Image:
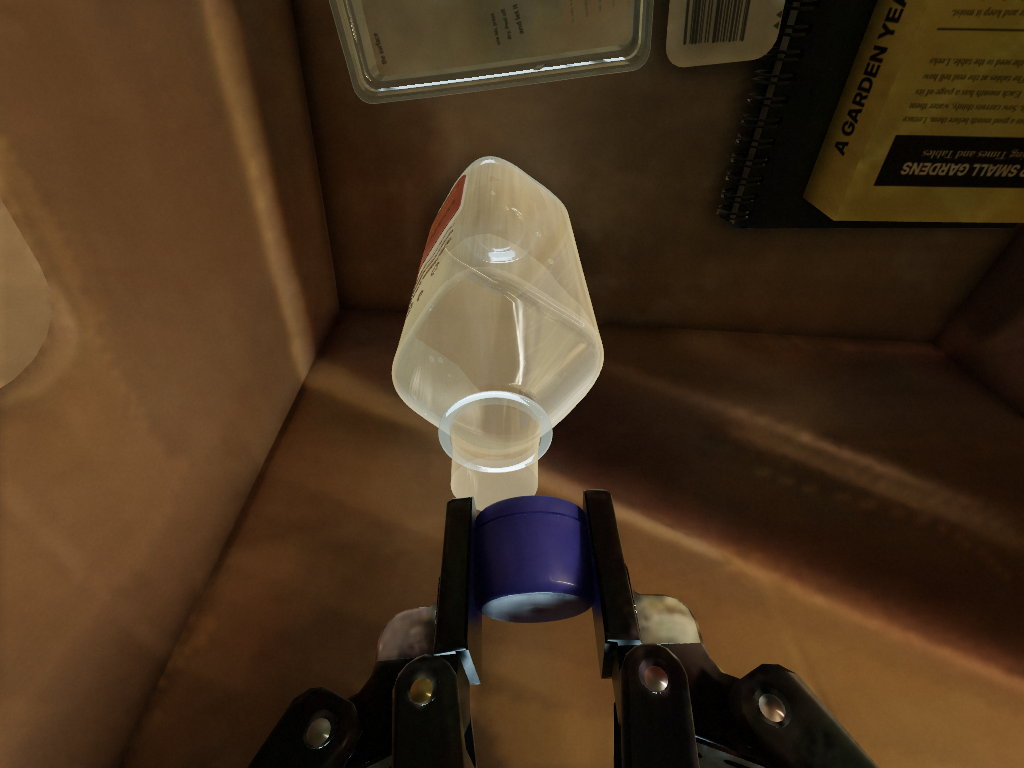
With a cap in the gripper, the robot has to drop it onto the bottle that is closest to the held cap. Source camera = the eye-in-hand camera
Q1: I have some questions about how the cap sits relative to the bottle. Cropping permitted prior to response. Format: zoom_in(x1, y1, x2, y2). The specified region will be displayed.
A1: zoom_in(400, 380, 680, 660)
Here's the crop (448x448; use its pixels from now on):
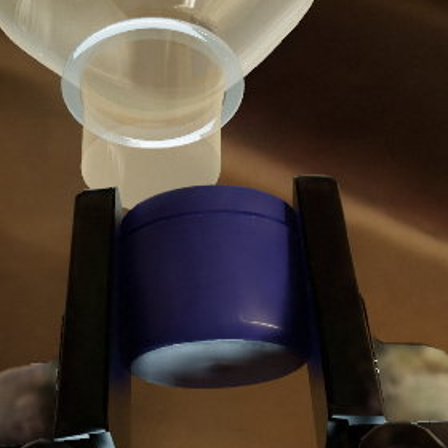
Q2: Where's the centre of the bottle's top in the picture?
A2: x=151, y=169
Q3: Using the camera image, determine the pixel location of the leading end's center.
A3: x=208, y=223
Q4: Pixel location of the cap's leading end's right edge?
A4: x=298, y=221
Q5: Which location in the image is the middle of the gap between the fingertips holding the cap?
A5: x=208, y=211
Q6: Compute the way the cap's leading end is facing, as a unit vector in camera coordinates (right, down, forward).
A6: [-0.03, -0.77, 0.64]
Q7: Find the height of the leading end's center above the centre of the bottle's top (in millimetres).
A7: 6.4
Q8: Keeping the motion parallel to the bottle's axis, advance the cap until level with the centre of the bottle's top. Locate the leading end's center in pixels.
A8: x=207, y=191
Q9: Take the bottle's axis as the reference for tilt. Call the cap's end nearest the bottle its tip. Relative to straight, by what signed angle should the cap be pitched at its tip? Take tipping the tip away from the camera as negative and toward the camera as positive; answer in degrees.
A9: -10°
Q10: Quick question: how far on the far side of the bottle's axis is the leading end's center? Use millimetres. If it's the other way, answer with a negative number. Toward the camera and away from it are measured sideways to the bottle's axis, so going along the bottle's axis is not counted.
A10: 6.0
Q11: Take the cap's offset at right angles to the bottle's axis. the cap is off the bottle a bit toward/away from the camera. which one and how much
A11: away, 6.0 mm
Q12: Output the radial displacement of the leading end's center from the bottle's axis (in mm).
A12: 11.0
